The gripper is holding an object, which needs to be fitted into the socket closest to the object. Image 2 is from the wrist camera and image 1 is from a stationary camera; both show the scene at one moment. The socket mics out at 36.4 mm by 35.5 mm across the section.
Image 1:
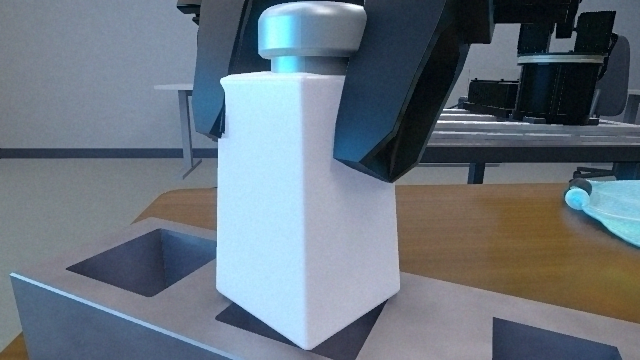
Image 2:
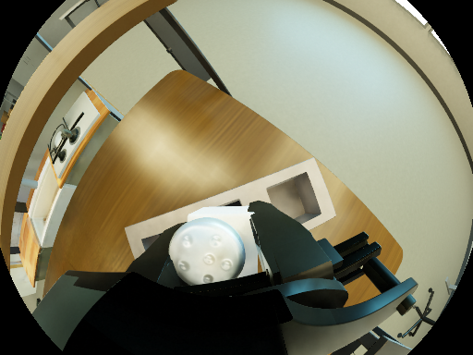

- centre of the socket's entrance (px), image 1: (312, 299)
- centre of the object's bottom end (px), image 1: (308, 291)
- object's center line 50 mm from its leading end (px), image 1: (310, 99)
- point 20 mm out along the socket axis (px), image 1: (313, 228)
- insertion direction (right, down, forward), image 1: [-0.01, 0.96, 0.27]
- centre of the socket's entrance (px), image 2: (224, 229)
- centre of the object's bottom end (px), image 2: (227, 230)
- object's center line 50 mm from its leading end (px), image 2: (221, 248)
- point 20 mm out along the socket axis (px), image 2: (221, 234)
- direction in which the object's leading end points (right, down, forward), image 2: [0.00, 0.16, 0.99]
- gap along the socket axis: 1.2 mm
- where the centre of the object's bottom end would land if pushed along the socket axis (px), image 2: (227, 230)
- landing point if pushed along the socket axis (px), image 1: (308, 295)

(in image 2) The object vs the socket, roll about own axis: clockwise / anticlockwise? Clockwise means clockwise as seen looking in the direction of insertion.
clockwise

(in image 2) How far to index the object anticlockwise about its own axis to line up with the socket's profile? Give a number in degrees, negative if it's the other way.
19

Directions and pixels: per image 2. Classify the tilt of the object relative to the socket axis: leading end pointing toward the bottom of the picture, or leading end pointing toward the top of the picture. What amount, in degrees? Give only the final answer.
up, 1°

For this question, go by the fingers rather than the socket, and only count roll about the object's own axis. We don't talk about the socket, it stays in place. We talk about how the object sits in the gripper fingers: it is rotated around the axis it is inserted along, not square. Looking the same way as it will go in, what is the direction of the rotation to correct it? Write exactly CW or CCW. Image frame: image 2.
CCW

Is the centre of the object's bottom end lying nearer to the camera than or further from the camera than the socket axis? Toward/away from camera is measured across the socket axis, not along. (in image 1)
further
